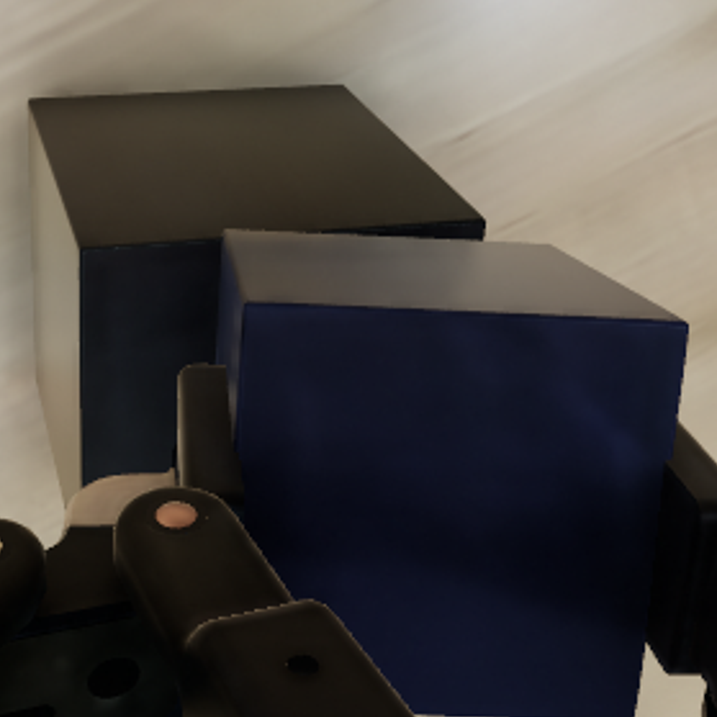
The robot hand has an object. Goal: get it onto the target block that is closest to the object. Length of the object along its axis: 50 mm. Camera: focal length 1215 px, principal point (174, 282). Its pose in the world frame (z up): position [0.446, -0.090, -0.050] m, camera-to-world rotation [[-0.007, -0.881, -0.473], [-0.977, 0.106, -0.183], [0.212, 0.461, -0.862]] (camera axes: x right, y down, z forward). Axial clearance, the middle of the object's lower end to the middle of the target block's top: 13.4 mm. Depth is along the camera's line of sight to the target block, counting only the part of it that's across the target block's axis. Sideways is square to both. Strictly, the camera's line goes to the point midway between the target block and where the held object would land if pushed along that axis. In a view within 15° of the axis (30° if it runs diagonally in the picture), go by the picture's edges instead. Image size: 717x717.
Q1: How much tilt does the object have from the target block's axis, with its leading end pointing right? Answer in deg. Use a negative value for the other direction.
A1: 3
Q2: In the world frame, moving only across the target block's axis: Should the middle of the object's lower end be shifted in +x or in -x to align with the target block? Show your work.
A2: Move right ≈ -14.9 mm, along [0.46, -0.89, 0.00]
Move away from the camera ≈ 4.3 mm, along [-0.89, -0.46, 0.00]
x: -14.9 × 0.46 + 4.3 × -0.89 = -10.7 mm
=> -x
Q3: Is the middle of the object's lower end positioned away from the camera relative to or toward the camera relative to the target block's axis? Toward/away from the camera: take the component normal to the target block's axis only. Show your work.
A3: Leading end at (374, 393), target block at (277, 412)
Gap along the axis ≈ 13.4 mm
Pushed straight on, it lands at (345, 349)
Its miss has a component of 20.8 px toward the camera
Scale that way ≈ 4.86 px/mm
Offset = 20.8 / 4.86 = 4.3 mm
=> toward
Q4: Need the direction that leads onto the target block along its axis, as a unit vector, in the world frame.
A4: [0.00, 0.00, -1.00]
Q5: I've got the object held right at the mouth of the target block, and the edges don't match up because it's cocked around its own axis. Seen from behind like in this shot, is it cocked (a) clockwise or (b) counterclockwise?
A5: a
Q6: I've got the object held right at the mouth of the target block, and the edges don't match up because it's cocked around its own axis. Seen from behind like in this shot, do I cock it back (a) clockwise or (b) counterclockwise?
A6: b
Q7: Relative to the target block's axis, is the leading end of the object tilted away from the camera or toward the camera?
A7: away
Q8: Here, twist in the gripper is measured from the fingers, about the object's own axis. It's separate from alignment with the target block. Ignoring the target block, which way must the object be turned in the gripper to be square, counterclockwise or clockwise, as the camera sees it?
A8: It must be turned counterclockwise in the gripper.
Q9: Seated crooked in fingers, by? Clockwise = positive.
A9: +2°
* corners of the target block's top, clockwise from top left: (76, 248), (490, 218), (438, 543), (81, 589)
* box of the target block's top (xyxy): [76, 218, 490, 589]
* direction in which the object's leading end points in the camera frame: [0.00, -0.21, 0.98]
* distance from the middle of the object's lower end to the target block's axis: 15.5 mm
